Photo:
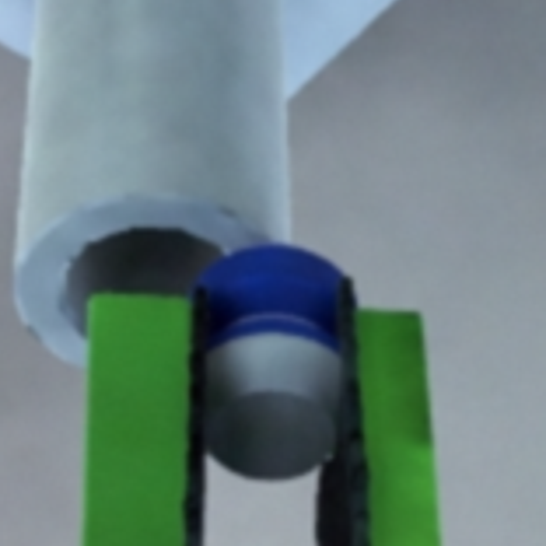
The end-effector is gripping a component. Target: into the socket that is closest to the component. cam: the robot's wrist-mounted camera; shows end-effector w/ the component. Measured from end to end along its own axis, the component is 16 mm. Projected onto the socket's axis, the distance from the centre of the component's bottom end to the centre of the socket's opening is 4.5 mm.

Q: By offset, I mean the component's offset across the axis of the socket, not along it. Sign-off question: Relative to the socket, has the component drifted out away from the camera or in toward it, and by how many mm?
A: In toward the camera, 5.4 mm
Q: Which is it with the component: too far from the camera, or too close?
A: Too close to the camera, 5.4 mm.
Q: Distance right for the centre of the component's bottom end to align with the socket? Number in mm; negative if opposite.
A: -9.4
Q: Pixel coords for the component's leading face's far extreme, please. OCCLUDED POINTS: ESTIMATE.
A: (271, 342)
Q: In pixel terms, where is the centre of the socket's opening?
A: (153, 294)
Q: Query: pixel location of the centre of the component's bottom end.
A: (273, 287)
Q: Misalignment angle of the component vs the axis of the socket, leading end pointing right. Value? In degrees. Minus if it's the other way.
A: 1
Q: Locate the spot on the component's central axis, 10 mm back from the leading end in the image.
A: (272, 378)
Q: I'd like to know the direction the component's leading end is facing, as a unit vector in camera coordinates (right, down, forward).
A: [-0.05, -0.64, 0.76]
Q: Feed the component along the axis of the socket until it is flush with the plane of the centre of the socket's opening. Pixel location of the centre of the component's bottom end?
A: (272, 246)
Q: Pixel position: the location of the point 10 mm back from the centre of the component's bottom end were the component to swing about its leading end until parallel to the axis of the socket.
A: (274, 385)
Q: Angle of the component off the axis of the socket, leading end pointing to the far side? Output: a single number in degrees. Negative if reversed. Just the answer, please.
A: 4
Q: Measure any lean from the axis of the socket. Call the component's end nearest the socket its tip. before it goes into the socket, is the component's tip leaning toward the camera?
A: no
